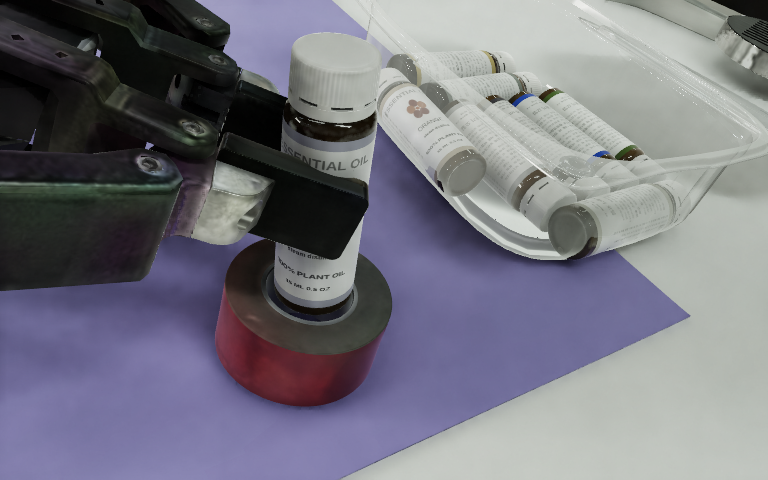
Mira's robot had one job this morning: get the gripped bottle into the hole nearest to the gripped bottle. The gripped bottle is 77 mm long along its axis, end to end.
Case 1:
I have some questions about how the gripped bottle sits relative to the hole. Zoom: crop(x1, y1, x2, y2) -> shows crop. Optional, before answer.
crop(160, 30, 560, 430)
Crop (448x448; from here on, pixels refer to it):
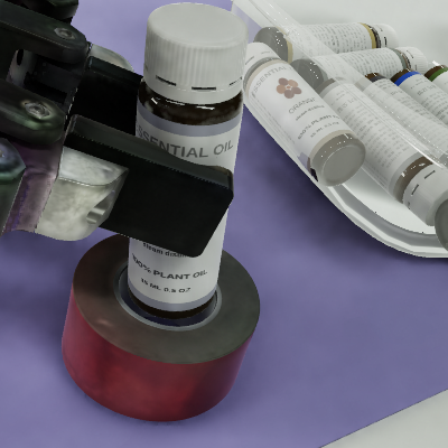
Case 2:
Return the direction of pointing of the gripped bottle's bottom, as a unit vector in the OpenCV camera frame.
[-0.14, 0.77, 0.62]
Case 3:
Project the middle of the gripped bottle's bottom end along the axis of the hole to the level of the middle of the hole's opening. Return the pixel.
x=169, y=296
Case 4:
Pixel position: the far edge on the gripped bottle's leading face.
x=178, y=263
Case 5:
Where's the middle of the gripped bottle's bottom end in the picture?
x=171, y=290
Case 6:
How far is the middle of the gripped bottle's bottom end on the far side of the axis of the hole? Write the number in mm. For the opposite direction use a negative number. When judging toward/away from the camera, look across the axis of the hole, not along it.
-2.2
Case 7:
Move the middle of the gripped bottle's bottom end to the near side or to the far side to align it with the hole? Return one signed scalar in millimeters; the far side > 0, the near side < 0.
2.2
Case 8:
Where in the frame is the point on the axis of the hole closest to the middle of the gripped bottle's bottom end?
x=169, y=284
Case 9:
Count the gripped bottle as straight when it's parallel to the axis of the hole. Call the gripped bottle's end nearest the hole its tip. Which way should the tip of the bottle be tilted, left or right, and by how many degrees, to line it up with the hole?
Left, 7 degrees
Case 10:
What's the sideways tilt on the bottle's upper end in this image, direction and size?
Left, 7°
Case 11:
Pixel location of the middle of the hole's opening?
x=167, y=290
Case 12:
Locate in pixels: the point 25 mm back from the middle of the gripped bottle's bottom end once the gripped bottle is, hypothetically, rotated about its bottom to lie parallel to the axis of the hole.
x=190, y=219
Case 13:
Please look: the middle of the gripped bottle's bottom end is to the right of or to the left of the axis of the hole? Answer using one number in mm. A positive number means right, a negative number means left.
1.0
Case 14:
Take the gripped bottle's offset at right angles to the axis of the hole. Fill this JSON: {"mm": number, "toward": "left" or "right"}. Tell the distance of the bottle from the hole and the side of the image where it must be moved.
{"mm": 1.0, "toward": "left"}
